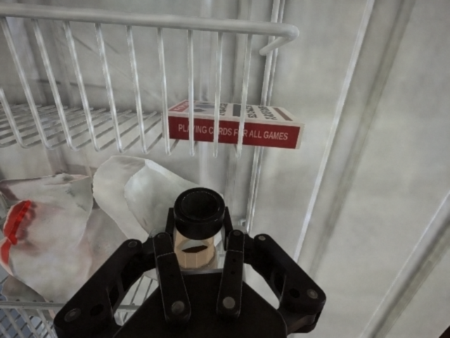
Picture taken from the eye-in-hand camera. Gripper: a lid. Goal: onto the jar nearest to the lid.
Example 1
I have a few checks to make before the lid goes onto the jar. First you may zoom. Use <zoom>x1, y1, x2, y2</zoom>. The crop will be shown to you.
<zoom>140, 180, 240, 280</zoom>
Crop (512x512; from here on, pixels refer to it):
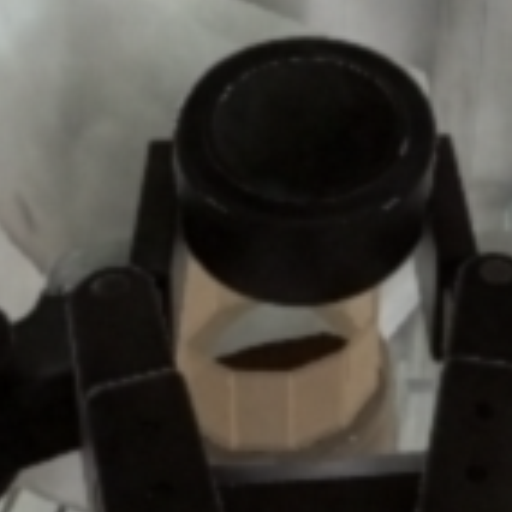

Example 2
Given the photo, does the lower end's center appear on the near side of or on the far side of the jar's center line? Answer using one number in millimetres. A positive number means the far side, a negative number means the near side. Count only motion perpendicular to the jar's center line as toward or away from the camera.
9.6

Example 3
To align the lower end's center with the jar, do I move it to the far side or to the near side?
near side

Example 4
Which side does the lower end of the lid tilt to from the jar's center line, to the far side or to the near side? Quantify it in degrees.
12.2° to the far side

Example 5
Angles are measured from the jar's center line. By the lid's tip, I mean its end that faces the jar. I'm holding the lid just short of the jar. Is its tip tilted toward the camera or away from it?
Away from the camera.

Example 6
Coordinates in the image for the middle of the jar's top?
(274, 293)

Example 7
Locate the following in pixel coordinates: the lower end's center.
(305, 200)

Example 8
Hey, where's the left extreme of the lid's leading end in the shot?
(179, 203)

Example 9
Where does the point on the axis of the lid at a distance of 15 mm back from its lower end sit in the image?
(306, 142)

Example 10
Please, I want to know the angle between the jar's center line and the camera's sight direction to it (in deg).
47.2

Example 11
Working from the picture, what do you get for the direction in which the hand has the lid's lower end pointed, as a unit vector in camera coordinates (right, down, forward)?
[-0.09, 0.80, 0.59]

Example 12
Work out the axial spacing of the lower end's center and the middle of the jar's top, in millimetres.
12.2

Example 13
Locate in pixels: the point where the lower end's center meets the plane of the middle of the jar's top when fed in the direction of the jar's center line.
(304, 254)

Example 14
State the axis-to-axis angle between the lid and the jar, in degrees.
12.2
